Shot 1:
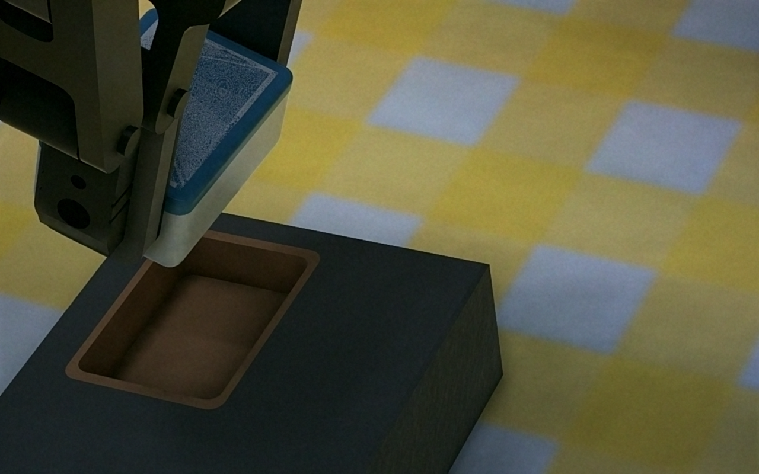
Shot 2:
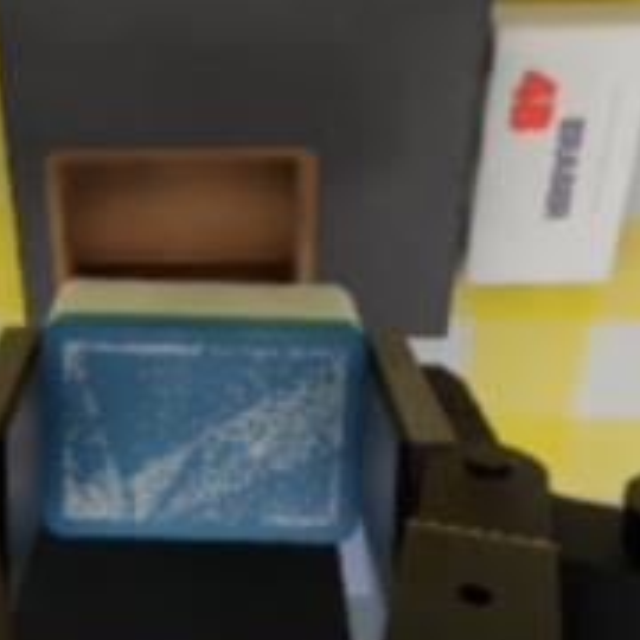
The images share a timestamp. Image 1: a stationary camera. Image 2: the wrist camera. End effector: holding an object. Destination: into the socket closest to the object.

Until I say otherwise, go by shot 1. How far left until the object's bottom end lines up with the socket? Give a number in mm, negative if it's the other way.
-1
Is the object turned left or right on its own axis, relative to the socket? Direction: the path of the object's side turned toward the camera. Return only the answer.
Left
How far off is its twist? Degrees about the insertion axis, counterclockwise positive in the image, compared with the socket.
-2
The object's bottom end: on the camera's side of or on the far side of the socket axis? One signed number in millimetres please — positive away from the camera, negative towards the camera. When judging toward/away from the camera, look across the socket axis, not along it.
-4
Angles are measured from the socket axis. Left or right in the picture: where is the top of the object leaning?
Right
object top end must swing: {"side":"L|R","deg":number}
{"side":"L","deg":15}
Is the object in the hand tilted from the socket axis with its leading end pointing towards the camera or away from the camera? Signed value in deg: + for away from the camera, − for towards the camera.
11
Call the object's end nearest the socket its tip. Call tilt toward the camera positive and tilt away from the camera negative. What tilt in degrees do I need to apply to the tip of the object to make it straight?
+11°
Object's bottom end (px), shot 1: (158, 172)
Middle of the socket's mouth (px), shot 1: (194, 313)
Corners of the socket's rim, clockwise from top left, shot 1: (175, 231), (312, 258), (215, 402), (72, 369)
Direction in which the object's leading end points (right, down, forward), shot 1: [-0.18, 0.67, 0.72]
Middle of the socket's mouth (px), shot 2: (182, 231)
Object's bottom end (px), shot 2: (202, 375)
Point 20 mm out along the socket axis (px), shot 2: (180, 302)
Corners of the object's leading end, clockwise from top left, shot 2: (63, 275), (348, 282), (338, 471), (63, 463)
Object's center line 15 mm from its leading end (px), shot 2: (202, 421)
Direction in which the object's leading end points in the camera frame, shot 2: [0.02, -0.20, 0.98]
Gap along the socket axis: 39 mm
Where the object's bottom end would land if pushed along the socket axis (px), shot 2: (202, 223)
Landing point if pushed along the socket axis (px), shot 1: (194, 326)
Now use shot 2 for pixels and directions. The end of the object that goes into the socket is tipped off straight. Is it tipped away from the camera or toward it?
away
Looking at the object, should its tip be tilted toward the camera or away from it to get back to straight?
toward
